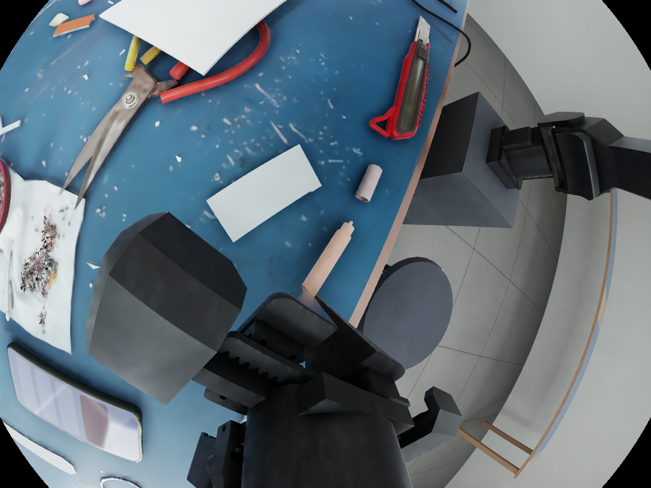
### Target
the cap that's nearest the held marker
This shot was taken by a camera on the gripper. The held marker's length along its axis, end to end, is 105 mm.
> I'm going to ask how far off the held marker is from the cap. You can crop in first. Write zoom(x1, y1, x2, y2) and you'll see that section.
zoom(300, 170, 400, 270)
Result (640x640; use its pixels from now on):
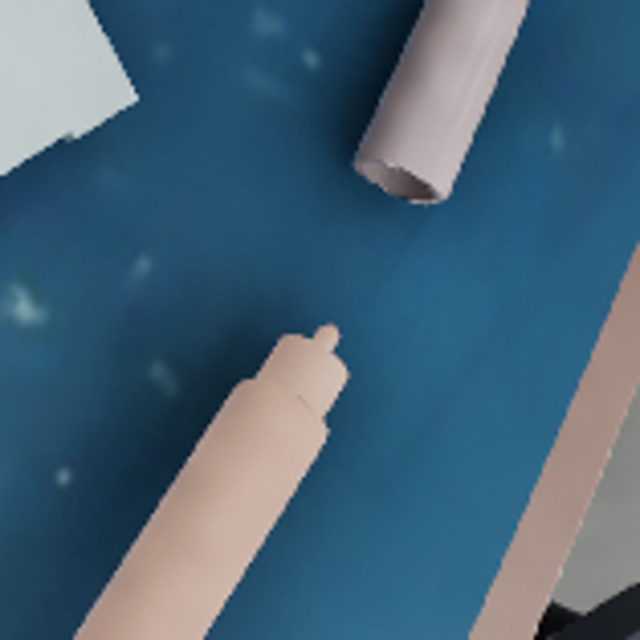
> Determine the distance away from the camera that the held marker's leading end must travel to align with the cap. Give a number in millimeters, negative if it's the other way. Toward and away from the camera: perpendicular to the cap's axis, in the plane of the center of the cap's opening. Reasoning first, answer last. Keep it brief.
Leading end at (333,327), cap at (398,182)
Gap along the axis ≈ 20.1 mm
Pushed straight in, it lands at (400,177)
Its miss has a component of 5.2 px nearer to the camera
Scale that way ≈ 2.49 px/mm
Offset = 5.2 / 2.49 = 2.1 mm
=> 2.1
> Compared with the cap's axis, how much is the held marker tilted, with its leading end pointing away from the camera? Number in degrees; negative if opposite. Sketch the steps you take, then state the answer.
If it were straight, the held marker would be seen about 78° from end-on
It's seen about 65° from end-on
Its rear end leans 78 - 65 = 13° nearer to the camera, so its leading end points further from the camera
=> 13
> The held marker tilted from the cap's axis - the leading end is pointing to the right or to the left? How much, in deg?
7 deg right
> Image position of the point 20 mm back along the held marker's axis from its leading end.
(247,464)
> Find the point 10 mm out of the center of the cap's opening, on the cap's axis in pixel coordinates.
(366,255)
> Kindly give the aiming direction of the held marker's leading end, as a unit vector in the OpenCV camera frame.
[0.52, -0.80, 0.30]
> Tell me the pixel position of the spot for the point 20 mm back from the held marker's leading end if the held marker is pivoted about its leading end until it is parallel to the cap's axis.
(263,482)
